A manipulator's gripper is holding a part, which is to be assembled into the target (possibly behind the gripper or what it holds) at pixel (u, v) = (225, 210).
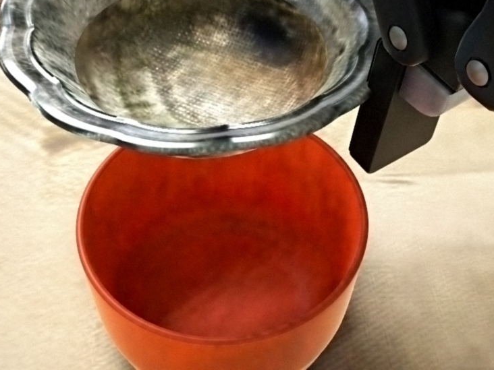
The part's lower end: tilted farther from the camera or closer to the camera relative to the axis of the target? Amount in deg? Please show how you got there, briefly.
Lower end at [203, 101]
20 mm back along its center line: [201, 40]
If it were straight, that would be at [201, 41]
The difference has a component of 0.9 px farther from the camera
At about 2.68 px/mm, that's 0.9 / 2.68 = 0.3 mm
Its back end leans asin(0.3 / 20) = 1° that way, so its lower end points closer to the camera
=> Closer, 1 degree
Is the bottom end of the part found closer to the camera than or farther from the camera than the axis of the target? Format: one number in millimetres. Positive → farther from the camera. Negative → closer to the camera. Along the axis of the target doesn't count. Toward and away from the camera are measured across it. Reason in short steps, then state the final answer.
Lower end at [203, 101], target at [225, 210]
Gap along the axis ≈ 19.7 mm
Pushed straight in, it lands at [205, 151]
Its miss has a component of 58.9 px farther from the camera
Scale that way ≈ 2.89 px/mm
Offset = 58.9 / 2.89 = 20.4 mm
=> 20.4
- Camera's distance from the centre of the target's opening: 19.4 cm
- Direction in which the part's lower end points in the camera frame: [-0.07, 0.72, 0.69]
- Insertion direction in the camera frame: [-0.07, 0.71, 0.70]
